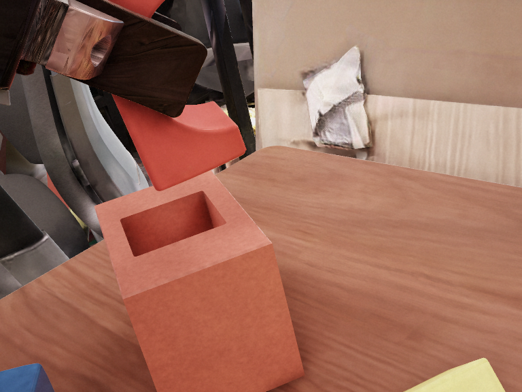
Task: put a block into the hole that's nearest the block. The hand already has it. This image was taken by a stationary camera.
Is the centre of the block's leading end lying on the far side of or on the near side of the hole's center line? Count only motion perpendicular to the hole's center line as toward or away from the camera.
Near side

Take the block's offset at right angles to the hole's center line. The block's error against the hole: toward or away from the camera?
Toward

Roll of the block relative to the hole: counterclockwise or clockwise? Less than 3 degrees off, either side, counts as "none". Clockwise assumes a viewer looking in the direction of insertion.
none

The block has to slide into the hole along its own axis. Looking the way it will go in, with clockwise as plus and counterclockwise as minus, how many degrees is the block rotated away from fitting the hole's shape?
+2°

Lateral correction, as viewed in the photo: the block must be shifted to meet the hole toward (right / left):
Left

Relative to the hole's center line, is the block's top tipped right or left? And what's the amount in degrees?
Left, 6 degrees

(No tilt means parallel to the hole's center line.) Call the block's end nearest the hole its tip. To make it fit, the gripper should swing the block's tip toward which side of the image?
Left
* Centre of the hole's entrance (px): (170, 221)
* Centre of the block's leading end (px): (193, 158)
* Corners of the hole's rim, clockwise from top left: (119, 219), (202, 190), (227, 223), (134, 257)
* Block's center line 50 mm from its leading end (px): (128, 1)
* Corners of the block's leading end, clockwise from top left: (142, 161), (223, 126), (249, 154), (157, 195)
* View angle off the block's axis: 68 degrees
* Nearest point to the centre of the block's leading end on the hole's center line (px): (149, 152)
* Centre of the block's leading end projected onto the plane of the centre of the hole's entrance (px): (214, 231)
